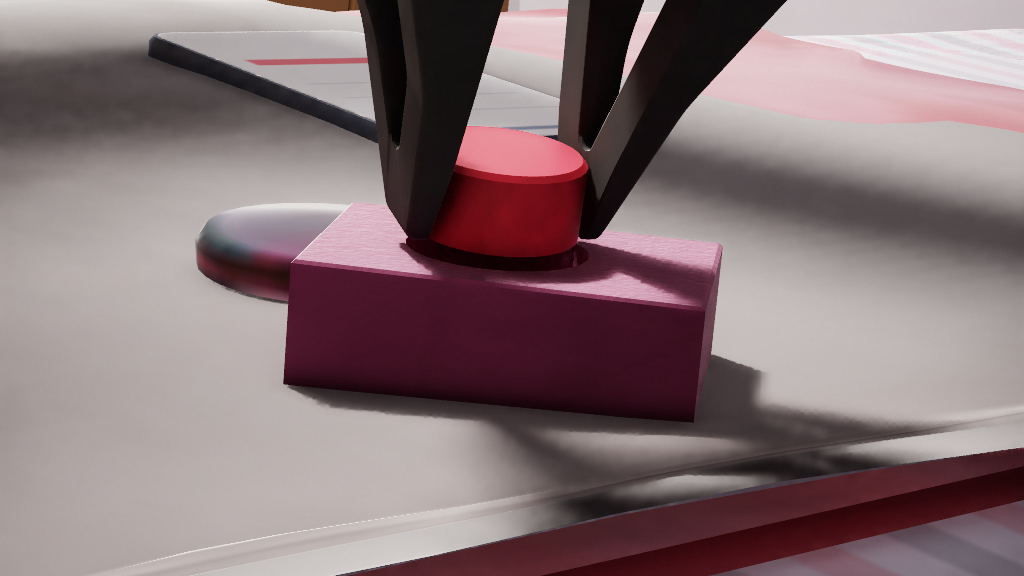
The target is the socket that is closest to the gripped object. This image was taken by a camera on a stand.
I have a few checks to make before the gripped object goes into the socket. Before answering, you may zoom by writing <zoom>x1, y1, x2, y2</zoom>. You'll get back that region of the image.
<zoom>290, 40, 650, 400</zoom>
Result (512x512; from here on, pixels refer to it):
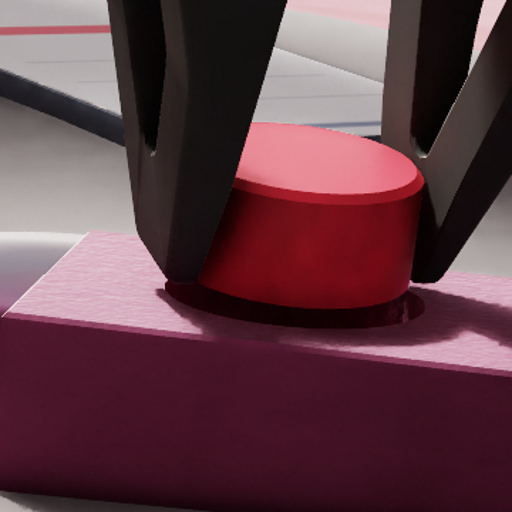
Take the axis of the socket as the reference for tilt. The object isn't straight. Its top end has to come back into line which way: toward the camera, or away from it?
away
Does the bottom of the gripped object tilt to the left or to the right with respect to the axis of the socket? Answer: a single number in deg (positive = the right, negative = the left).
-2.6
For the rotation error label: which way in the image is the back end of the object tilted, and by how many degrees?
Right, 2.6°
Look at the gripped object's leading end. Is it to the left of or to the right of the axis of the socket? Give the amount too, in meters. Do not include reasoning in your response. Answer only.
0.0012 m left
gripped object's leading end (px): (288, 266)
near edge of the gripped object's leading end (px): (284, 306)
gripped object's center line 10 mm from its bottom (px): (298, 188)
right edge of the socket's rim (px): (426, 306)
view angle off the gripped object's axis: 71.7 degrees
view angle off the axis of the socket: 76.5 degrees
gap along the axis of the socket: 0.0033 m
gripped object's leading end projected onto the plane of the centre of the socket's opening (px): (285, 292)
